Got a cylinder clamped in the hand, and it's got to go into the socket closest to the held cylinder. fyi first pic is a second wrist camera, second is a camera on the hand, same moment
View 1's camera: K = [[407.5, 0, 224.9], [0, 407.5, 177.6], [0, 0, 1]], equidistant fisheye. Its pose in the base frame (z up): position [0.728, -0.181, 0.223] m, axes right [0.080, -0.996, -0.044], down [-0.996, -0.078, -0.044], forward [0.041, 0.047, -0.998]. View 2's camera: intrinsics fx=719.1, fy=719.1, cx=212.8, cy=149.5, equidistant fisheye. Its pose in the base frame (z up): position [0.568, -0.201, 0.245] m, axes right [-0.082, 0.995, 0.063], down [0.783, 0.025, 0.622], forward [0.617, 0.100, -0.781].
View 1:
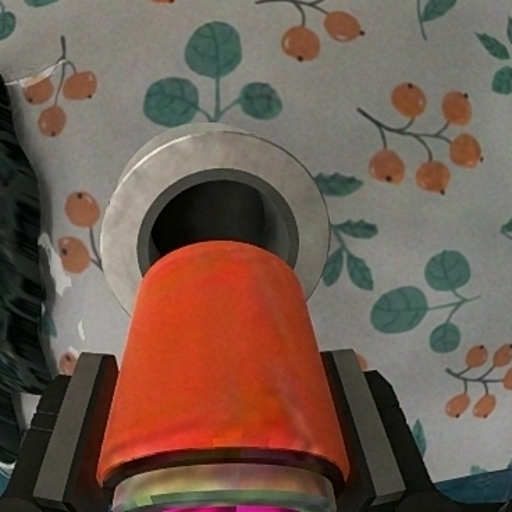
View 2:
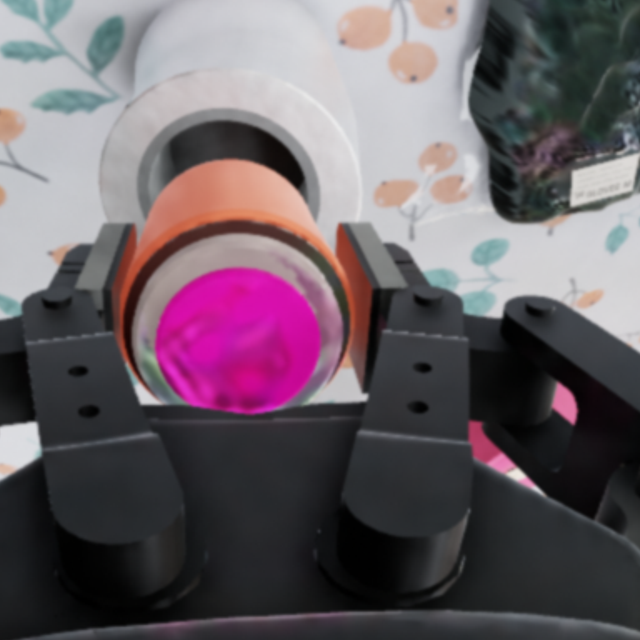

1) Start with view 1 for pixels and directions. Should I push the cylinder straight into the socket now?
No. Tilt the cylinder's rear end 12° to the right and 11° nearer to the camera, pivoting on its leading end. Shift the cylinder 5.6 mm to the right and 1.6 mm nearer to the camera. Then push it straight in.
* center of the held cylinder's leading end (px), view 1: (220, 308)
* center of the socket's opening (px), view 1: (220, 251)
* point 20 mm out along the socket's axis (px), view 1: (230, 276)
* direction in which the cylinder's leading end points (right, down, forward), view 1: [-0.03, -0.43, 0.90]
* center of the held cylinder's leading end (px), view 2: (230, 245)
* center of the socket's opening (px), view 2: (227, 196)
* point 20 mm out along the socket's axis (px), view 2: (218, 230)
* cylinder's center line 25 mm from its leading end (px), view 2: (232, 279)
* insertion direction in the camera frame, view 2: [0.15, -0.41, 0.90]
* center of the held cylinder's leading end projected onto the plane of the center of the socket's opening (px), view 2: (244, 187)
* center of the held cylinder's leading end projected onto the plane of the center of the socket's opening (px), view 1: (205, 261)

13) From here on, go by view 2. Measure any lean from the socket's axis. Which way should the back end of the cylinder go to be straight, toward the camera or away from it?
Away from the camera, by 15°.

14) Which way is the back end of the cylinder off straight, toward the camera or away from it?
Toward the camera, by 15°.
